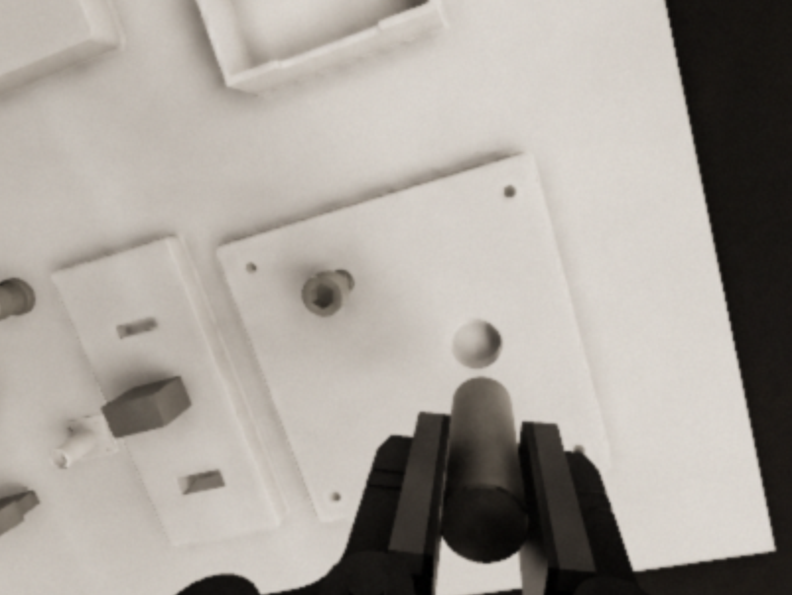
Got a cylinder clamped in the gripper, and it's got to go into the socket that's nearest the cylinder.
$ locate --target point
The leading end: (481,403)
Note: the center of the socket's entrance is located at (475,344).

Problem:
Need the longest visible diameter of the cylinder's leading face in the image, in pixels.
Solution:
59
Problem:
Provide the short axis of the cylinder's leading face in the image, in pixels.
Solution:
54
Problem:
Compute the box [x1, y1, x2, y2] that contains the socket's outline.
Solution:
[449, 319, 501, 368]
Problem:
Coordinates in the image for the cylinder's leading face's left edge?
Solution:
(452,400)
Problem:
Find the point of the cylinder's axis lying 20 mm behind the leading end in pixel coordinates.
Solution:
(482,441)
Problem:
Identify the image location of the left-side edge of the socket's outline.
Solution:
(449,341)
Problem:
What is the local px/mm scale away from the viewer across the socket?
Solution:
2.8
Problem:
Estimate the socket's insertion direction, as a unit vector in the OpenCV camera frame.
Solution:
[0.13, -0.22, 0.97]
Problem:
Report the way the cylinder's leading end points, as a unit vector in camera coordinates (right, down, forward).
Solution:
[0.09, -0.19, 0.98]
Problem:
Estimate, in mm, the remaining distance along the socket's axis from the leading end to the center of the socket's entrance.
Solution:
33 mm
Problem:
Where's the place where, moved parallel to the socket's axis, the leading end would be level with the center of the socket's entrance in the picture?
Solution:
(484,357)
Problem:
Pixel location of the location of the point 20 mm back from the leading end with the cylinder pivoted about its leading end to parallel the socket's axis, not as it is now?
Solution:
(479,443)
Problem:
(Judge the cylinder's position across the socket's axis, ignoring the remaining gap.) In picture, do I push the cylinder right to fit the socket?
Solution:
No
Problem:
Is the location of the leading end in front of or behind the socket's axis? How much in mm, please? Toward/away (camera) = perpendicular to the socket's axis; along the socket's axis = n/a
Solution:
4 mm behind
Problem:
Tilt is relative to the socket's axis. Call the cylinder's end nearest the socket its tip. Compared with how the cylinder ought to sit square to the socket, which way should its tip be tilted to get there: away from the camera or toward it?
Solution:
Toward it
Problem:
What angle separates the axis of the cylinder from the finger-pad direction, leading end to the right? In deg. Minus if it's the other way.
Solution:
0
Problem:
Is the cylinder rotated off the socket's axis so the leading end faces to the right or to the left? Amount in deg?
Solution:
2° left
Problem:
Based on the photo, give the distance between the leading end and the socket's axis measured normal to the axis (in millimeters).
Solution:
5
